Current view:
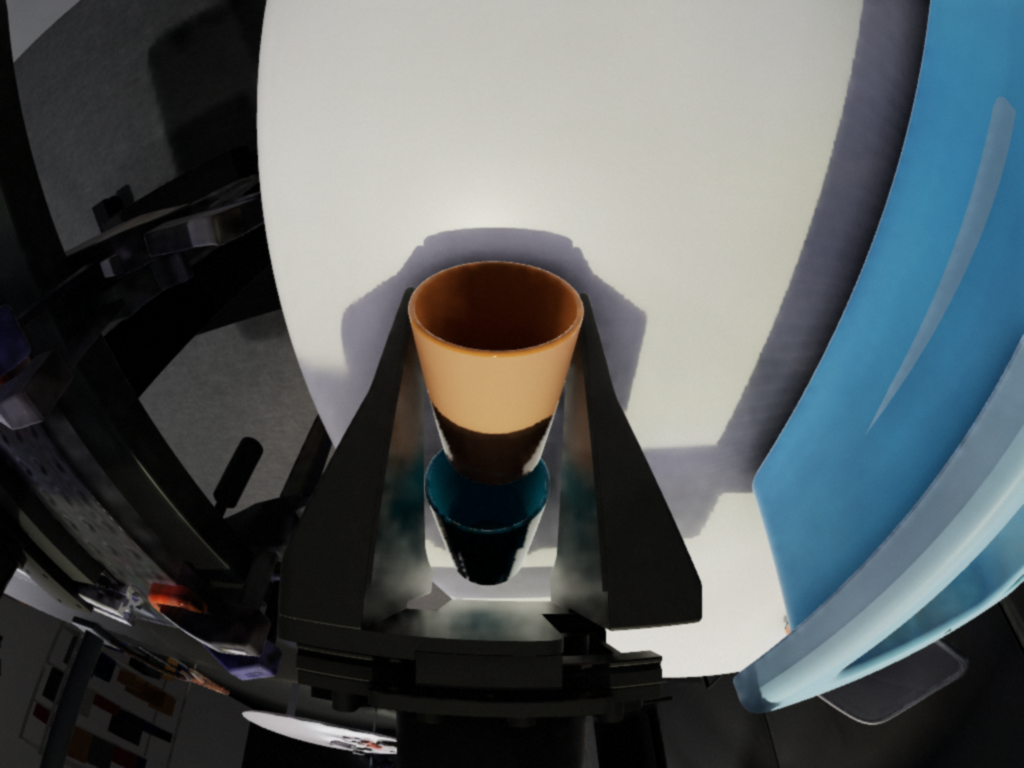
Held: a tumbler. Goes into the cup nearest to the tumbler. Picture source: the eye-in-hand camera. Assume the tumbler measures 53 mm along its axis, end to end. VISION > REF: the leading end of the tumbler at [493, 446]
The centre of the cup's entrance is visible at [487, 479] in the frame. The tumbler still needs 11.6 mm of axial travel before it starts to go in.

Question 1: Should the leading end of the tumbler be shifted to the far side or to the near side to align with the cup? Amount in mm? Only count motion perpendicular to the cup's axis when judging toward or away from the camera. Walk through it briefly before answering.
Leading end at [493, 446], cup at [487, 479]
Gap along the axis ≈ 11.6 mm
Pushed straight in, it lands at [493, 470]
Its miss has a component of 9.1 px to the far side
Scale that way ≈ 2.41 px/mm
Offset = 9.1 / 2.41 = 3.8 mm
So: near side, 3.8 mm
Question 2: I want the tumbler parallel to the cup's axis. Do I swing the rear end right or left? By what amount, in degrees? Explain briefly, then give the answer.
Leading end at [493, 446]
50 mm back along its center line: [496, 309]
If it were straight, that would be at [495, 306]
The difference has a component of 0.1 px right
At about 4.23 px/mm, that's 0.1 / 4.23 = 0.0 mm
Its rear end leans asin(0.0 / 50) = 0° that way
So: 0°
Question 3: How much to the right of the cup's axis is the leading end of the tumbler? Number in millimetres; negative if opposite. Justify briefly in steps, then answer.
Leading end at [493, 446], cup at [487, 479]
Gap along the axis ≈ 11.6 mm
Pushed straight in, it lands at [493, 470]
Its miss has a component of 5.7 px right
Scale that way ≈ 3.07 px/mm
Offset = 5.7 / 3.07 = 1.9 mm
So: 1.9
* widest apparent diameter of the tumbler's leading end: 98 px
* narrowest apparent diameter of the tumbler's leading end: 75 px
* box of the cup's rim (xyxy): [429, 436, 546, 529]
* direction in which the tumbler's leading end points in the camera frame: [-0.04, 0.74, 0.67]
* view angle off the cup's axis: 37°
